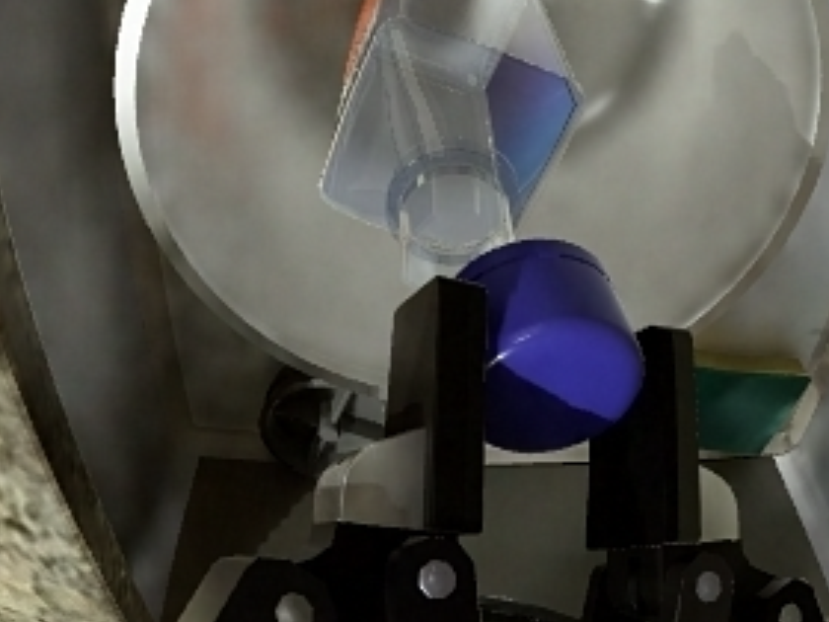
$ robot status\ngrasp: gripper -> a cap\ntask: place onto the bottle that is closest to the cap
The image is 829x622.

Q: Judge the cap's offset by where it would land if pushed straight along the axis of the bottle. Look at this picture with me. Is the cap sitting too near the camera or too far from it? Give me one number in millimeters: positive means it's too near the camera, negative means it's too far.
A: +9 mm

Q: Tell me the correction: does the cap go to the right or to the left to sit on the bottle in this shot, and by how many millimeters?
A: To the left, 12 millimeters

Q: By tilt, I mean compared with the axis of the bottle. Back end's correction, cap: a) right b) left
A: b

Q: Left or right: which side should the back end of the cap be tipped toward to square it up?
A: Left

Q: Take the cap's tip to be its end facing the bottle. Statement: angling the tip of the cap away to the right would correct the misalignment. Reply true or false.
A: true
